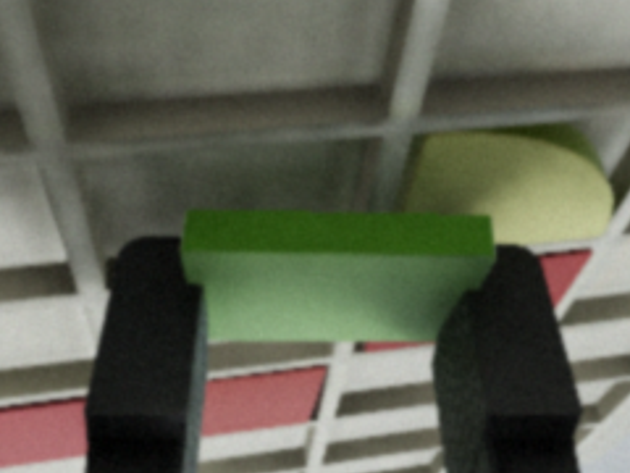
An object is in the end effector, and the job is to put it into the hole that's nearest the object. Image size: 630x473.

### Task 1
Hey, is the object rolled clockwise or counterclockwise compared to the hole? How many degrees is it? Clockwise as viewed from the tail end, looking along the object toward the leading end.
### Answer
2° counterclockwise
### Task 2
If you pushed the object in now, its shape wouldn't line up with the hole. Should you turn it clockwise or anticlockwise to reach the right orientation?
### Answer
Turn it clockwise.
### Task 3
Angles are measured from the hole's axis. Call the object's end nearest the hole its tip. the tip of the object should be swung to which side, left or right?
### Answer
left
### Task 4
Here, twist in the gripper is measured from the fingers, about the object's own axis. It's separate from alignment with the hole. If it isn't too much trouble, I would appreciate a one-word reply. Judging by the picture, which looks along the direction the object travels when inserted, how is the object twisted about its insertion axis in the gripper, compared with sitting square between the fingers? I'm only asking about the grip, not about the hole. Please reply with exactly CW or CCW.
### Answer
CCW
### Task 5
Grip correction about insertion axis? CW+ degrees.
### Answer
+2°
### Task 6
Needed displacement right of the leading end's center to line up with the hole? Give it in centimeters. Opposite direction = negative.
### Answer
-0.90
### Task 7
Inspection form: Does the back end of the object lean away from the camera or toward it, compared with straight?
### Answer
The back end leans 4° away from the camera.
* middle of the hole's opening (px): x=232, y=219
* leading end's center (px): x=333, y=265
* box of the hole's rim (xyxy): [69, 135, 385, 291]
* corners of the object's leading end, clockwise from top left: x=183, y=208, x=494, y=215, x=446, y=307, x=203, y=304
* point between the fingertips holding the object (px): x=327, y=327
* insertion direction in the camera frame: [-0.17, -0.78, 0.61]
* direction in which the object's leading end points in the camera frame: [-0.02, -0.83, 0.56]
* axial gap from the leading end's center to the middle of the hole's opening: 0.61 cm
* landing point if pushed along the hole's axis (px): x=324, y=207
